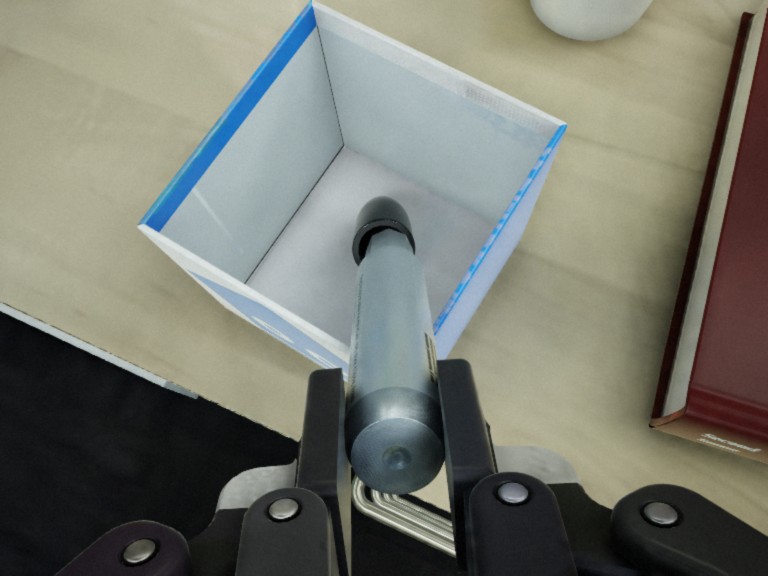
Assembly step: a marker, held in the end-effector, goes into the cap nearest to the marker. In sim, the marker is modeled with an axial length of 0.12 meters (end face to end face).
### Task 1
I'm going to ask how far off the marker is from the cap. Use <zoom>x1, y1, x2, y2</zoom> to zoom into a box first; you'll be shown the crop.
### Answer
<zoom>330, 180, 470, 320</zoom>
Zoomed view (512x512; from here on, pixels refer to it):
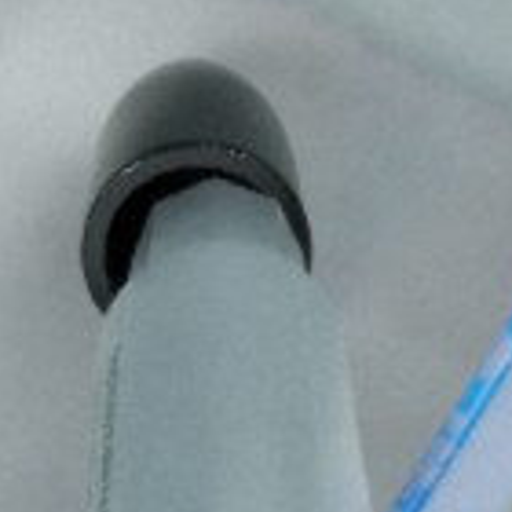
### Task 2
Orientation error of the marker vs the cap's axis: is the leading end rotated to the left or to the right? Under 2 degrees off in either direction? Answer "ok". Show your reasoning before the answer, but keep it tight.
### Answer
Leading end at (217, 259)
50 mm back along its center line: (222, 475)
If it were straight, that would be at (229, 466)
The difference has a component of 7.6 px to the left
At about 13.1 px/mm, that's 7.6 / 13.1 = 0.6 mm
Its rear end leans asin(0.6 / 50) = 1° that way, so its leading end points to the right
So: ok
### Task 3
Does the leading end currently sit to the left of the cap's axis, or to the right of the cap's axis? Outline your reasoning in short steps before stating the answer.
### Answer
Leading end at (217, 259), cap at (197, 256)
Gap along the axis ≈ 0.6 mm
Pushed straight in, it lands at (217, 258)
Its miss has a component of 19.8 px to the right
Scale that way ≈ 10.49 px/mm
Offset = 19.8 / 10.49 = 1.9 mm
So: right
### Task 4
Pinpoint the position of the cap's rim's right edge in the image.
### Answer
(291, 251)
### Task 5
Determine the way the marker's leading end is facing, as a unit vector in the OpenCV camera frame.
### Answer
[0.00, -0.38, 0.92]
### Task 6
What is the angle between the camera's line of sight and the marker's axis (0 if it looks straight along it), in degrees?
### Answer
19 degrees
